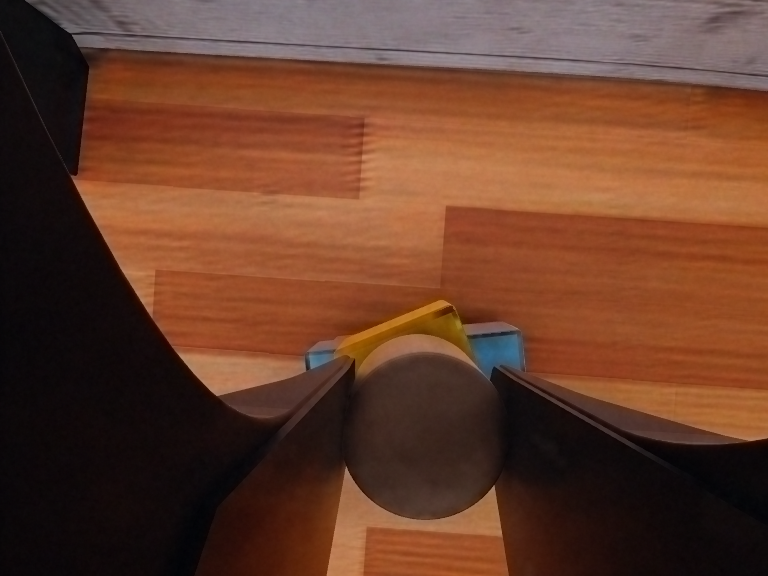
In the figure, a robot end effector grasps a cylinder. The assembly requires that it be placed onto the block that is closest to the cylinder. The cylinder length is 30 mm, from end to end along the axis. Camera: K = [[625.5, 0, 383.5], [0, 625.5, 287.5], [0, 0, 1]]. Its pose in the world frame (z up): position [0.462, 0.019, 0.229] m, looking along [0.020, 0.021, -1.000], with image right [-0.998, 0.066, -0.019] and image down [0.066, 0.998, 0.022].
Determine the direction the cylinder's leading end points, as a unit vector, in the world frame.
[0.00, 0.00, -1.00]
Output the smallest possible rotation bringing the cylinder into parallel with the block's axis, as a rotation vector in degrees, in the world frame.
[0, 0, 0]
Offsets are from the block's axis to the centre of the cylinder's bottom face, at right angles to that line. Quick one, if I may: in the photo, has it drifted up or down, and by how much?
Down, 1.8 mm
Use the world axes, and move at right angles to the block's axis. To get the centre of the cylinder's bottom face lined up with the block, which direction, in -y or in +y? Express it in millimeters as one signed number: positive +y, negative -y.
-1.8
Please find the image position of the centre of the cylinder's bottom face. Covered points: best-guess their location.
x=417, y=400
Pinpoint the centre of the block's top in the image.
x=416, y=388
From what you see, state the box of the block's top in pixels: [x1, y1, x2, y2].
[330, 303, 503, 472]
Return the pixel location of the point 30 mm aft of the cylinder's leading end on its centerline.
x=424, y=436
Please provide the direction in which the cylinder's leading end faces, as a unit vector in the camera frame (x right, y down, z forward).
[0.01, -0.03, 1.00]
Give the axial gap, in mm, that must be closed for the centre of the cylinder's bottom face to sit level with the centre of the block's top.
Can't tell exactly when looking along the axis: about 0 to 12 mm. A side view would settle it.
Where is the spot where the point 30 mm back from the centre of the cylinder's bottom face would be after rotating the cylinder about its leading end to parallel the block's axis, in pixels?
x=423, y=435
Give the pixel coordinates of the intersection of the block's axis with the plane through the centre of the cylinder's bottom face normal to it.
x=417, y=392
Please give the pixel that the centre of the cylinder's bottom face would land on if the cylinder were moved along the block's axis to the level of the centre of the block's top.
x=416, y=396
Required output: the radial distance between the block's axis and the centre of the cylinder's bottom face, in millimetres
1.8 mm
